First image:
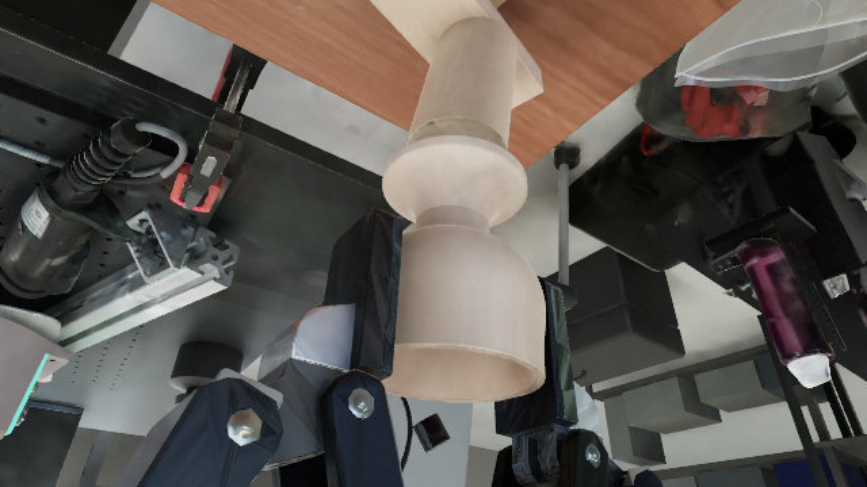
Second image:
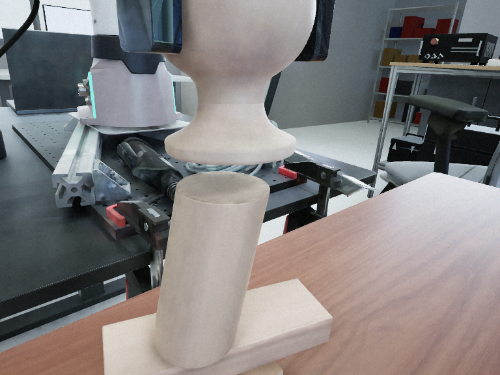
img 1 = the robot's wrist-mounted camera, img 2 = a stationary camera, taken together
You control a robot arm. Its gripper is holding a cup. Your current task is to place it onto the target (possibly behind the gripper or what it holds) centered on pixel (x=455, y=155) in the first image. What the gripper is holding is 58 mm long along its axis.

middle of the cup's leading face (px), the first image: [454, 181]
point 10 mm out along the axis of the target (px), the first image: [455, 181]
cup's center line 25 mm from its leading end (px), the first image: [450, 257]
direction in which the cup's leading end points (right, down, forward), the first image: [0.06, -0.86, 0.50]
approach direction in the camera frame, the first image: [0.03, -0.83, 0.55]
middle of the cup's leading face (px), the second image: [231, 150]
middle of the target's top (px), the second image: [223, 185]
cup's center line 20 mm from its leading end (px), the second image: [230, 86]
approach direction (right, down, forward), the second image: [-0.06, 0.93, 0.36]
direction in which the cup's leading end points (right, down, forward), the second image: [-0.01, 0.95, 0.31]
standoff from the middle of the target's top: 12 mm
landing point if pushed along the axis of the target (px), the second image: [229, 185]
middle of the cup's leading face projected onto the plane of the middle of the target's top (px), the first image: [455, 150]
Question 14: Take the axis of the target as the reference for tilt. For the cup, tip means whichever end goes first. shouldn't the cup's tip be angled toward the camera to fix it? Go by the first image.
no
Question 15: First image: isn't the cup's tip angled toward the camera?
yes
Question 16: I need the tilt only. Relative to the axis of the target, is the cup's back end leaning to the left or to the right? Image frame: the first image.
left
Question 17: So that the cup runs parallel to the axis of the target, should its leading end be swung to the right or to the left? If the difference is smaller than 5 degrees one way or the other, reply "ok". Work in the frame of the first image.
ok
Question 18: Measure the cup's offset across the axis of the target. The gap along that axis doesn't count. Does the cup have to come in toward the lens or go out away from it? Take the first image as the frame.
out
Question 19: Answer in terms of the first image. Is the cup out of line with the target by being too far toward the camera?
Yes
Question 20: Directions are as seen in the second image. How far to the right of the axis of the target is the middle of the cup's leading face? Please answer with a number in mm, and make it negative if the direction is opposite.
+2
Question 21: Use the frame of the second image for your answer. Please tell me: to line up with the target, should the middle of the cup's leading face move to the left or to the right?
left
